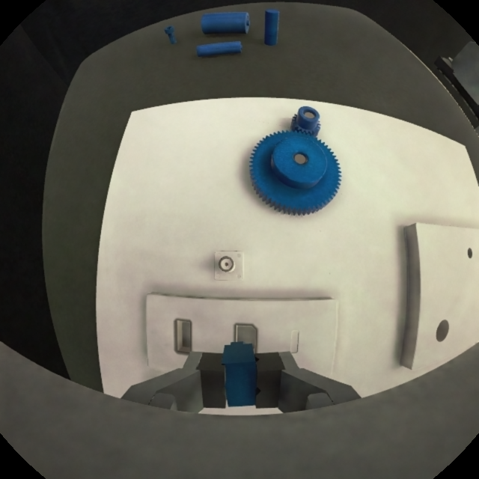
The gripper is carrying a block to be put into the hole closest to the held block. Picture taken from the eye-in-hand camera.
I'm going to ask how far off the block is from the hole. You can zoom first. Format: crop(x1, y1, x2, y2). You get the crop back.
crop(190, 300, 290, 400)
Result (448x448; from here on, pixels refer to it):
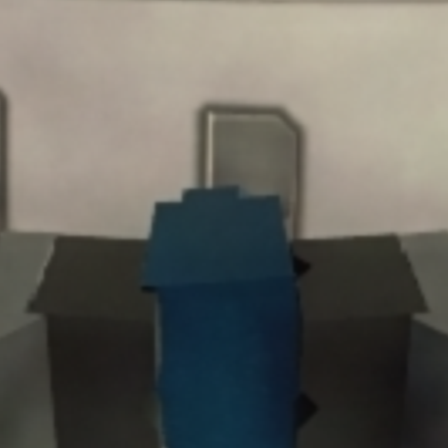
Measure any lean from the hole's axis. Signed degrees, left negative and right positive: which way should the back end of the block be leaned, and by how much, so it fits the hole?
-4.3°
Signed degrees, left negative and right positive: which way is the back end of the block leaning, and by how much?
+4.3°
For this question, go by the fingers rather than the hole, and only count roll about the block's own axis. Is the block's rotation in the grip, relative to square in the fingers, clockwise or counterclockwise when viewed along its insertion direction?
Counterclockwise
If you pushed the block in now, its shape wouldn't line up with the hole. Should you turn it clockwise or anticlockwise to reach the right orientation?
Turn it clockwise.
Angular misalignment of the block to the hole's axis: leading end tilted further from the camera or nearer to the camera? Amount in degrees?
5.0° nearer
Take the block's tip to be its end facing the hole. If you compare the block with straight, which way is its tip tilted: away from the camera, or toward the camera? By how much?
Toward the camera, 5.0 degrees
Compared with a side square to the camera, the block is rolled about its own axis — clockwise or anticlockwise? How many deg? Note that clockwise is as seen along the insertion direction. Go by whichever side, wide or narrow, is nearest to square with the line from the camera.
4.0° anticlockwise
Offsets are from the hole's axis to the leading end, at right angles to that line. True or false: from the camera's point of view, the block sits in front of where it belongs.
False
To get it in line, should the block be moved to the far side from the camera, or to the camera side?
To the camera side, 1 mm.
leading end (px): [227, 255]
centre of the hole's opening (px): [251, 188]
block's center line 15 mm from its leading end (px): [229, 324]
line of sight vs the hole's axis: 17.3°
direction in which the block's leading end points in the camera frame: [-0.01, 0.09, 1.00]
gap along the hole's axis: 22 mm
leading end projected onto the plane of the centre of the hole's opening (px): [236, 195]
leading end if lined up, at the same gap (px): [244, 247]
